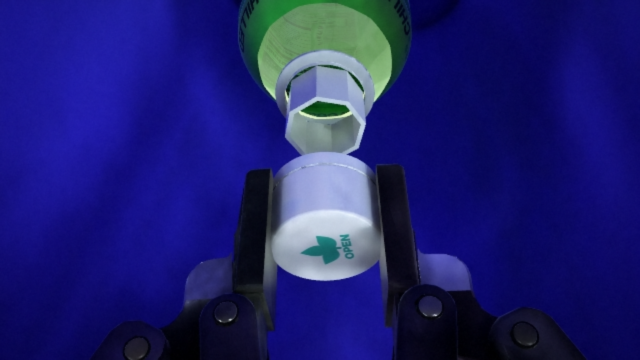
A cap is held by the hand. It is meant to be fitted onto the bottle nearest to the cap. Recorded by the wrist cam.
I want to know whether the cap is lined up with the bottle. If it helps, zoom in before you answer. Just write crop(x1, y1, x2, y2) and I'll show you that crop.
crop(210, 30, 450, 270)
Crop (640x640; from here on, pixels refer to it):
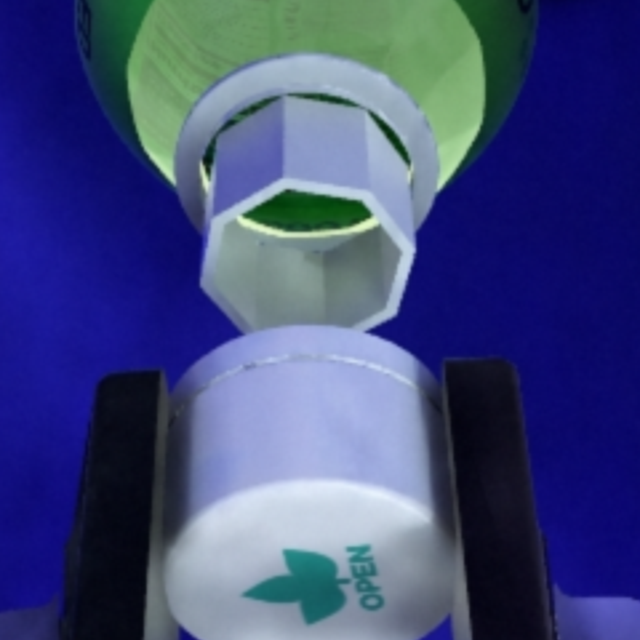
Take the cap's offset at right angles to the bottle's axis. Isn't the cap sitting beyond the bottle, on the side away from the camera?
Yes
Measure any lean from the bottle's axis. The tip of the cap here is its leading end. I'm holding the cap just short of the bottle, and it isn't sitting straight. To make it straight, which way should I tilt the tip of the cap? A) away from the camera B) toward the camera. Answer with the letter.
A
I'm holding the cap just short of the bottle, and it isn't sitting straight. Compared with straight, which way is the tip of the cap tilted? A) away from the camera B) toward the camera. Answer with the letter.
B
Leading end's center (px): (307, 425)
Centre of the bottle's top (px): (306, 267)
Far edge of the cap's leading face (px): (308, 515)
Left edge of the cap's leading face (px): (163, 428)
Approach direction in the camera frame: [0.00, -0.67, 0.74]
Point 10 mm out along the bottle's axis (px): (307, 324)
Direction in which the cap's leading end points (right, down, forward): [-0.02, -0.73, 0.69]
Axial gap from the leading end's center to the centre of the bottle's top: 2.12 cm
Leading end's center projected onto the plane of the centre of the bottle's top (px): (306, 298)
